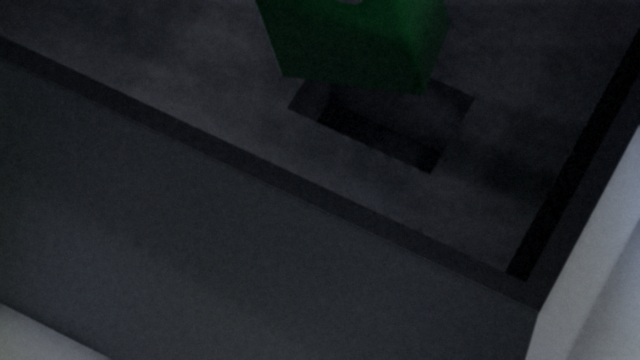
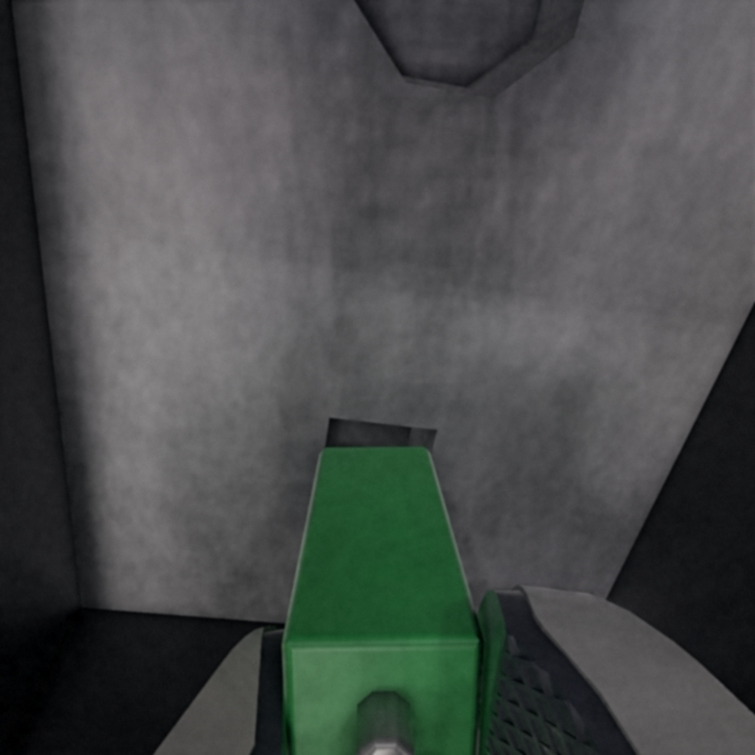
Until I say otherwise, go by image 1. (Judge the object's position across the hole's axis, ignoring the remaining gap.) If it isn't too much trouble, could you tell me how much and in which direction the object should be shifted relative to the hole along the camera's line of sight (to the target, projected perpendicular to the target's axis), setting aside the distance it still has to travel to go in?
1.4 mm toward the camera
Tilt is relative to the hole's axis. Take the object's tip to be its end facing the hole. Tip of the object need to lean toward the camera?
No
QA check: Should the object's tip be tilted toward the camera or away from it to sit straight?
The tip should be tilted 2.7° away from the camera.
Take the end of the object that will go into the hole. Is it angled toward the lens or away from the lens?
Toward the lens
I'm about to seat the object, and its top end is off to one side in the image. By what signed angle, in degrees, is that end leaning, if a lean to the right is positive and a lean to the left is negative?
-14.8°
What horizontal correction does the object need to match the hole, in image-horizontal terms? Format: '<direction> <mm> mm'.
right 4.2 mm
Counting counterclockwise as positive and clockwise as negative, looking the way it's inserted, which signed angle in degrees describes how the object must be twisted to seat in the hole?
-8.7°
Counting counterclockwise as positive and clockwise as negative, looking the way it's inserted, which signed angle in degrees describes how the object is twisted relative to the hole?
8.7°
